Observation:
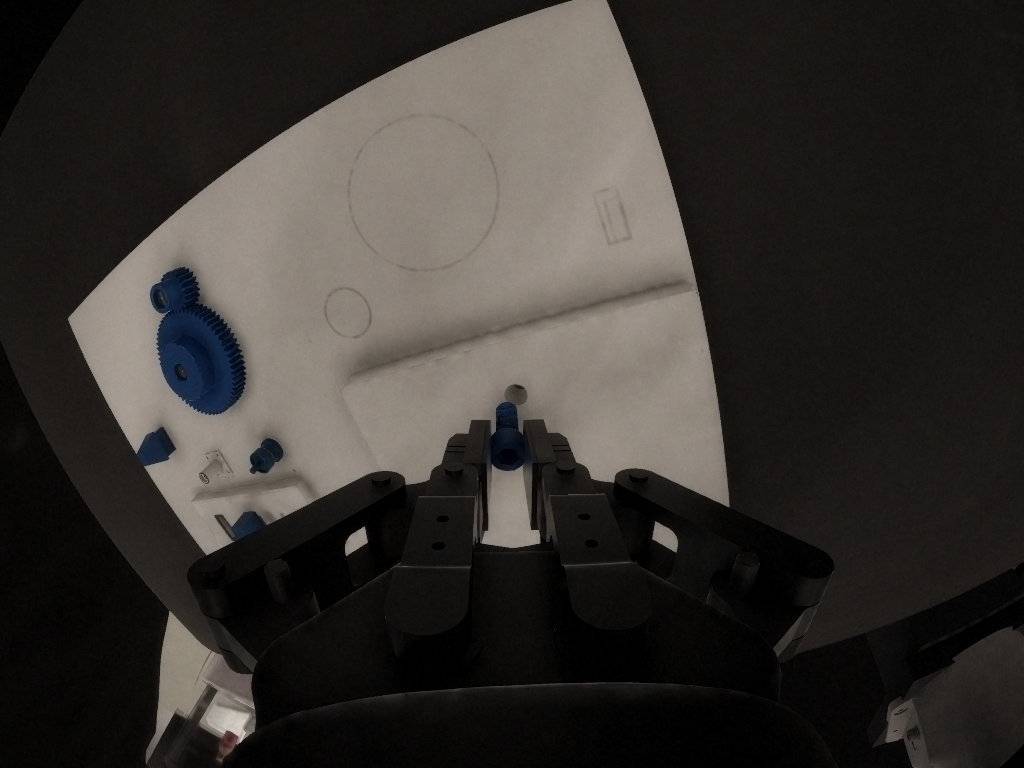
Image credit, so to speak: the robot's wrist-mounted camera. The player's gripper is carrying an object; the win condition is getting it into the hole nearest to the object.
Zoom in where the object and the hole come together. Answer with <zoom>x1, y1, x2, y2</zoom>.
<zoom>450, 370, 550, 470</zoom>
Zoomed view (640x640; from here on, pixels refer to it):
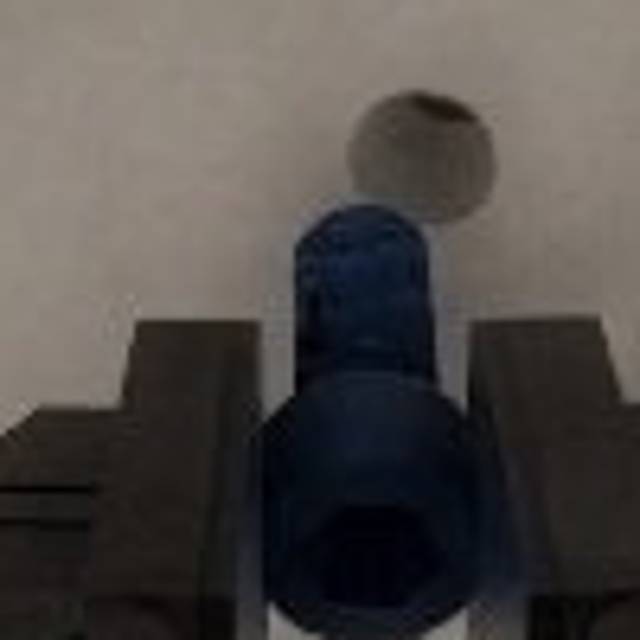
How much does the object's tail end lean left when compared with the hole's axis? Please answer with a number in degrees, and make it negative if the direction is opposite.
-11
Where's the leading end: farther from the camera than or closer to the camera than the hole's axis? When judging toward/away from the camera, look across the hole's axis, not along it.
farther
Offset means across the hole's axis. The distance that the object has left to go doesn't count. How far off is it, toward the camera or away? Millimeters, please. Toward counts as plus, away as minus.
-5.3 mm
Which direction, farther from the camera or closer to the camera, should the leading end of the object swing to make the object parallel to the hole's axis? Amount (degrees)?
0°
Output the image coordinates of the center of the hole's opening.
[422, 161]
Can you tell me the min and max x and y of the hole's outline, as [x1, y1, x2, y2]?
[348, 94, 496, 226]
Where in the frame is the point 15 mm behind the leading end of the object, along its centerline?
[365, 404]
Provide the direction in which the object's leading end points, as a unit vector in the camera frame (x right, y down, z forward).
[-0.02, -0.50, 0.87]
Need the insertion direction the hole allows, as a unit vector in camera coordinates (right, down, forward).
[0.16, -0.44, 0.88]
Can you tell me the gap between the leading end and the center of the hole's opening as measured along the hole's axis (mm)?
4.2
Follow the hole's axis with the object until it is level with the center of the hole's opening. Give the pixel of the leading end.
[372, 223]
